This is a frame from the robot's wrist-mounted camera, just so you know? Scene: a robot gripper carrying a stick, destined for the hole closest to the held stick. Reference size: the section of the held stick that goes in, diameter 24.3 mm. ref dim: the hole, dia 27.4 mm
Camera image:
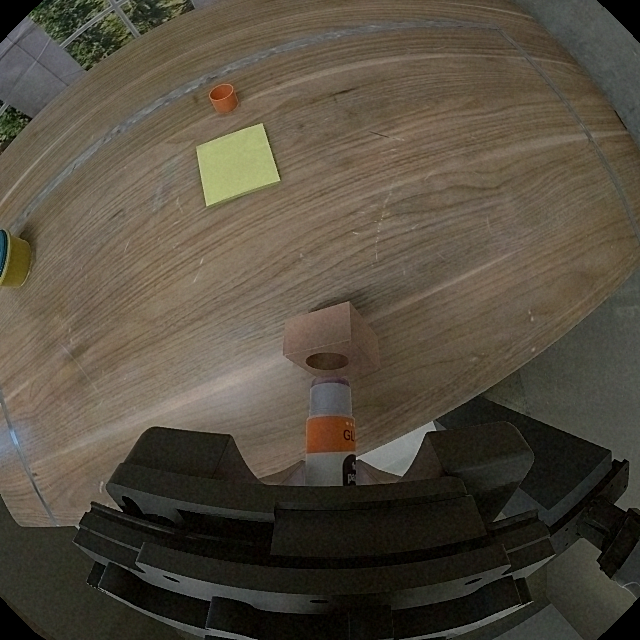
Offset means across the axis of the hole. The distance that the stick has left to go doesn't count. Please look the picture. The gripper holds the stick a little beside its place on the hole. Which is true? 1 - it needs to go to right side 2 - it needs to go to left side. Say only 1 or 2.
2

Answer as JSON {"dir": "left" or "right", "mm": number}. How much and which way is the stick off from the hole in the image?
{"dir": "right", "mm": 2}

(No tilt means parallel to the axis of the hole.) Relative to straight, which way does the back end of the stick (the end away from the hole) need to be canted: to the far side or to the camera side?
Far side
